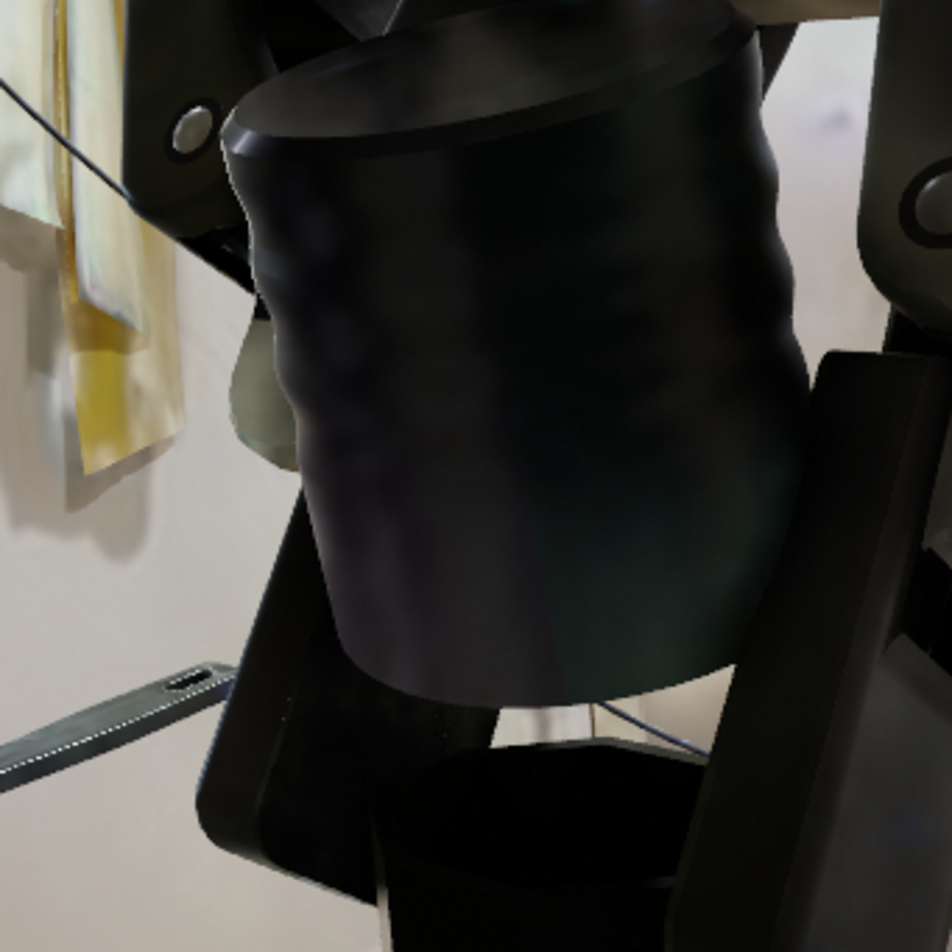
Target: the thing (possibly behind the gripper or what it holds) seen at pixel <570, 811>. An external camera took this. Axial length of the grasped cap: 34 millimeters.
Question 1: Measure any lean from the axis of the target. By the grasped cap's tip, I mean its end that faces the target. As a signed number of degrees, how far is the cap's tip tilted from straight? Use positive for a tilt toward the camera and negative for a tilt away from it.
-9°
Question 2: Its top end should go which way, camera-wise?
Away from the camera.
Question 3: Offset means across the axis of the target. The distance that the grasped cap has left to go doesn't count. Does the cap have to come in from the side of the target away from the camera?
Yes
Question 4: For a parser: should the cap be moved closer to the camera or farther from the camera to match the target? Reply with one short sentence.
It should be moved closer to the camera.
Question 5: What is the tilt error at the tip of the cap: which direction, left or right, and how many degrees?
Right, 6°
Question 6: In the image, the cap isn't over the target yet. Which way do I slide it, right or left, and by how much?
Left, 1.5 mm
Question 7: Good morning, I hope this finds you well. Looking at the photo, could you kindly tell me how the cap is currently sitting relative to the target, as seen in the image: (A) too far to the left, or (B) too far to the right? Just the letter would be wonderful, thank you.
B
